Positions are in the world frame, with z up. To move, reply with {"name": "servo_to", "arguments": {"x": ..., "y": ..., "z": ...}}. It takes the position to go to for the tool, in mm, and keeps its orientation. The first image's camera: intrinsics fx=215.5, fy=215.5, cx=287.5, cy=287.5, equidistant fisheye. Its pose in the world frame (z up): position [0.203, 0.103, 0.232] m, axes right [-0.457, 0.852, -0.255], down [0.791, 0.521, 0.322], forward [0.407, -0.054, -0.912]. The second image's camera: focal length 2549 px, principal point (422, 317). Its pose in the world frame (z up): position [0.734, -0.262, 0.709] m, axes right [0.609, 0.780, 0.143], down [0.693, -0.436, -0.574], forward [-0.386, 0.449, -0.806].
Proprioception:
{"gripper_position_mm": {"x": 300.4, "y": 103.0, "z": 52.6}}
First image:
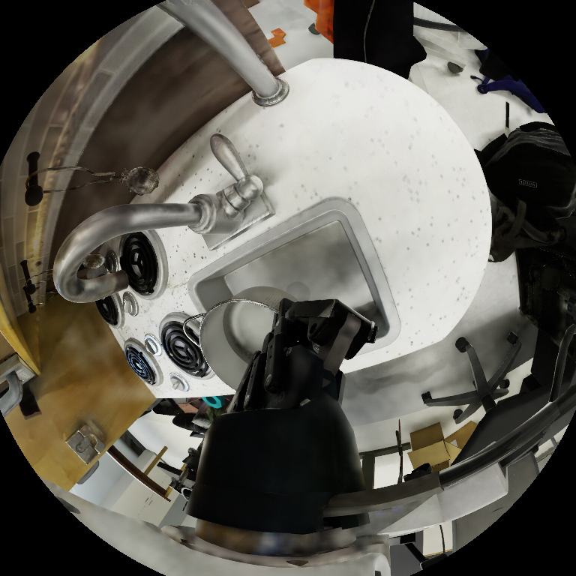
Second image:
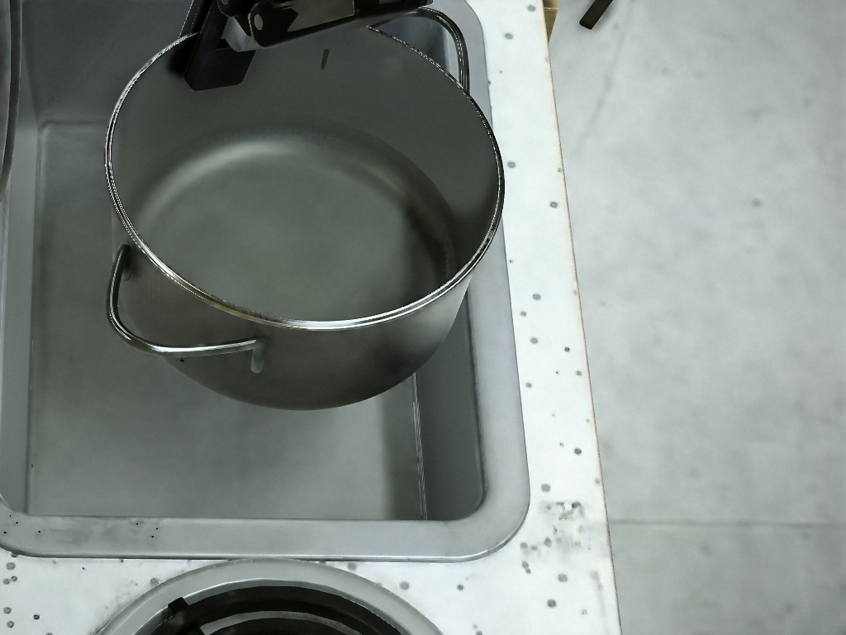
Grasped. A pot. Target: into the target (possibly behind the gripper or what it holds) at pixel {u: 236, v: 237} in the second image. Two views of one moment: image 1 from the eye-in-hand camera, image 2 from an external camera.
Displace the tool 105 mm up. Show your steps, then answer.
Now at {"x": 300.4, "y": 103.0, "z": 52.6}
Move by {"x": 0.0, "y": 0.0, "z": 105.0}
x: 300.4 + 0.0 = 300.4
y: 103.0 + 0.0 = 103.0
z: 52.6 + 105.0 = 157.6
So: {"name": "servo_to", "arguments": {"x": 300.4, "y": 103.0, "z": 157.6}}
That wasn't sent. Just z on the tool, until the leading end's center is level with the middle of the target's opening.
{"name": "servo_to", "arguments": {"x": 300.4, "y": 103.0, "z": 43.7}}
